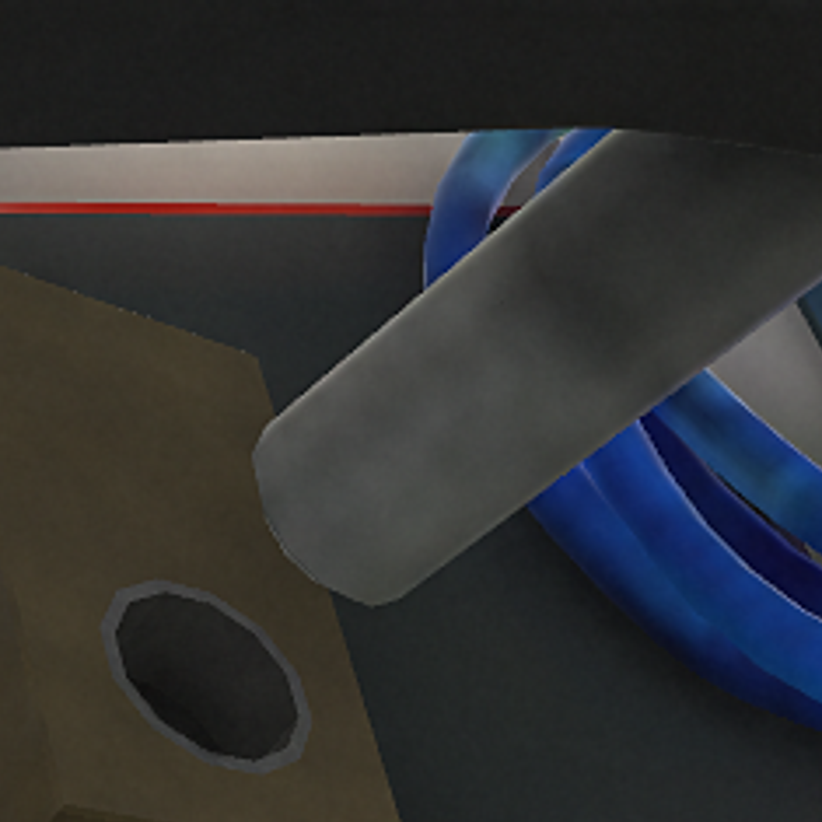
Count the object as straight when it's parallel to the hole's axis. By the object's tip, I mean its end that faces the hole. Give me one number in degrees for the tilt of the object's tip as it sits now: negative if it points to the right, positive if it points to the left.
+10°

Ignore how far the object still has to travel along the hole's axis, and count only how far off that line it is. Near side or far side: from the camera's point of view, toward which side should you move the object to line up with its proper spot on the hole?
Near side
